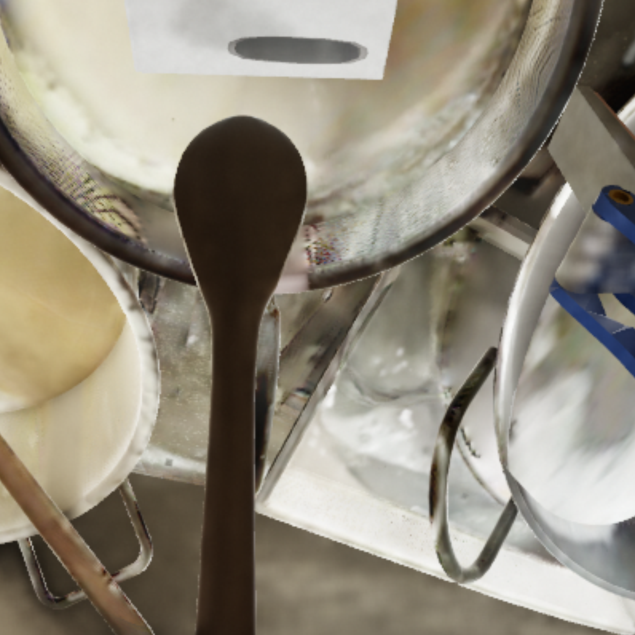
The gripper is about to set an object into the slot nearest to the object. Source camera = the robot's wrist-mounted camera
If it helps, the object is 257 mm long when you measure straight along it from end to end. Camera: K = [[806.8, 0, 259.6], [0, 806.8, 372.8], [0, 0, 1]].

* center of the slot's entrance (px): (297, 50)
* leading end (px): (243, 119)
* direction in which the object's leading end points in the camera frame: [0.01, -0.84, 0.54]
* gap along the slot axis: 27.4 mm
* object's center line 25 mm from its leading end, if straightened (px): (240, 184)
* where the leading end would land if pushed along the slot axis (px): (246, 56)
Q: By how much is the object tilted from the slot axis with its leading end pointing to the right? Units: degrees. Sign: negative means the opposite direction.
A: -1
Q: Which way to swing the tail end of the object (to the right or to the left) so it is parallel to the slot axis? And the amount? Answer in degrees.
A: 1 deg left
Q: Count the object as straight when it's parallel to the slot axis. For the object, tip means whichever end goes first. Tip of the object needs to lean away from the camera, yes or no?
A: No
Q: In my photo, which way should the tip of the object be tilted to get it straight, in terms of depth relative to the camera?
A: Toward the camera
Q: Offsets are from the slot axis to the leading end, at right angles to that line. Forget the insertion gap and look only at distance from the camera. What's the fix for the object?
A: Move it toward the camera.
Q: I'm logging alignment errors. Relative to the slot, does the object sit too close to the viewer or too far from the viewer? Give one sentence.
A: It sits too far from the viewer.
